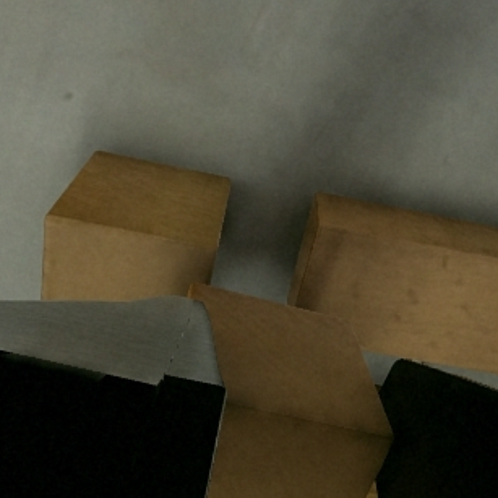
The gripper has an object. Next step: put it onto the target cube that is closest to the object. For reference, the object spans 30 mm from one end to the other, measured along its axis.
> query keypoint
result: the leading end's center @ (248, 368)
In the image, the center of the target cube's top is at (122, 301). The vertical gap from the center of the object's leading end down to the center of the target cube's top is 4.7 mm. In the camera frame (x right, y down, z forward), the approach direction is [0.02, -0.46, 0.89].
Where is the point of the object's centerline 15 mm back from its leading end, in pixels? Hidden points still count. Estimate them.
(252, 425)
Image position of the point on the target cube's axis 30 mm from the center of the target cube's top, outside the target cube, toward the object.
(67, 433)
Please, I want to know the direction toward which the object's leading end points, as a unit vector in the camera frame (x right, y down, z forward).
[-0.09, -0.35, 0.93]
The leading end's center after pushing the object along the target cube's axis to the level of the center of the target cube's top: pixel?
(250, 350)
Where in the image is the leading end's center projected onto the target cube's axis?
(116, 317)
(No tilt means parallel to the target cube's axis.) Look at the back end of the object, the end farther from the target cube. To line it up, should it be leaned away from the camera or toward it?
Away
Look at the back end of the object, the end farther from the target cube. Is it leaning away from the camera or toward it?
Toward it
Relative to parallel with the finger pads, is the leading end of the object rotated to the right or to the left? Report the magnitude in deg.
4° left
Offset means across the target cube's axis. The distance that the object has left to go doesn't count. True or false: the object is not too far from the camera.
False
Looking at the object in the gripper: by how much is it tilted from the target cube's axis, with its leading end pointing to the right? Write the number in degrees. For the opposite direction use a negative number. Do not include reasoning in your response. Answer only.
-4
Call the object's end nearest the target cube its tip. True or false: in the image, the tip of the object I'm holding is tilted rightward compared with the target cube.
False
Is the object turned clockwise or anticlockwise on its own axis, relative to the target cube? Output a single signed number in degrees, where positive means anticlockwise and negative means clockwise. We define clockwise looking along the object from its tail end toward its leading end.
-6
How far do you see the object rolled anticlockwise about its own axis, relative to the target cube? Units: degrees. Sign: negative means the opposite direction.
-6
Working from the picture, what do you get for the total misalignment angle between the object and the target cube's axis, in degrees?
9
